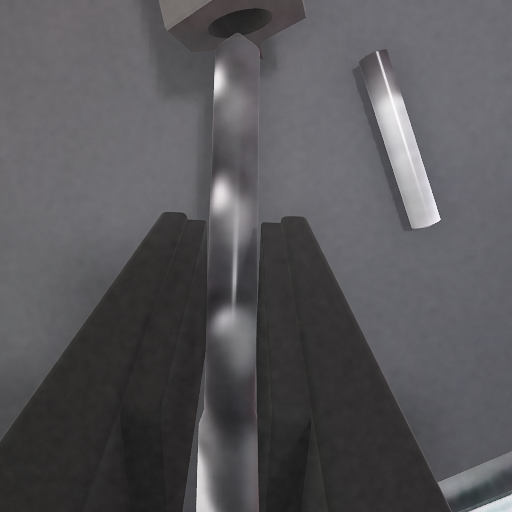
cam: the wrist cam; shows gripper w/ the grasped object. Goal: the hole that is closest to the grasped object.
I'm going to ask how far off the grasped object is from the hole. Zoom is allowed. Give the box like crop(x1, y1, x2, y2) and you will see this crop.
crop(130, 0, 340, 210)
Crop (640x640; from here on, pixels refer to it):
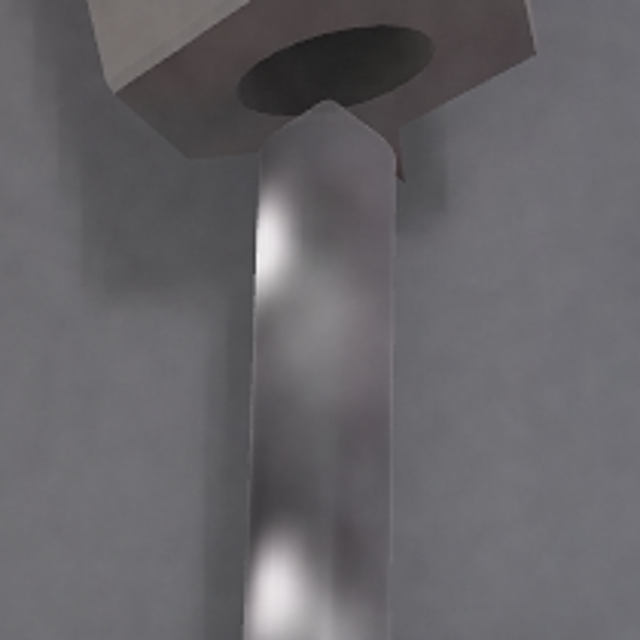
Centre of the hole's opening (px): (335, 73)
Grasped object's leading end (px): (328, 104)
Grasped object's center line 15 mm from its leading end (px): (323, 347)
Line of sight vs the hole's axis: 70 degrees
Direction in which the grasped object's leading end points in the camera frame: [0.02, -0.99, 0.11]
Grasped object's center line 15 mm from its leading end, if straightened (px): (383, 359)
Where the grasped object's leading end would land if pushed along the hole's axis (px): (326, 95)
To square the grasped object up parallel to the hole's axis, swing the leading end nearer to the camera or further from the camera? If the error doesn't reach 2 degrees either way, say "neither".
Nearer
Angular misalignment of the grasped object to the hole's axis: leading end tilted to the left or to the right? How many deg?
12 degrees right
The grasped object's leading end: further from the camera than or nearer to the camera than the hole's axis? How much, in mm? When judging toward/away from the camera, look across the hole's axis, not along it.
3.0 mm further
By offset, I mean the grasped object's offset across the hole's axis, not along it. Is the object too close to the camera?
No.
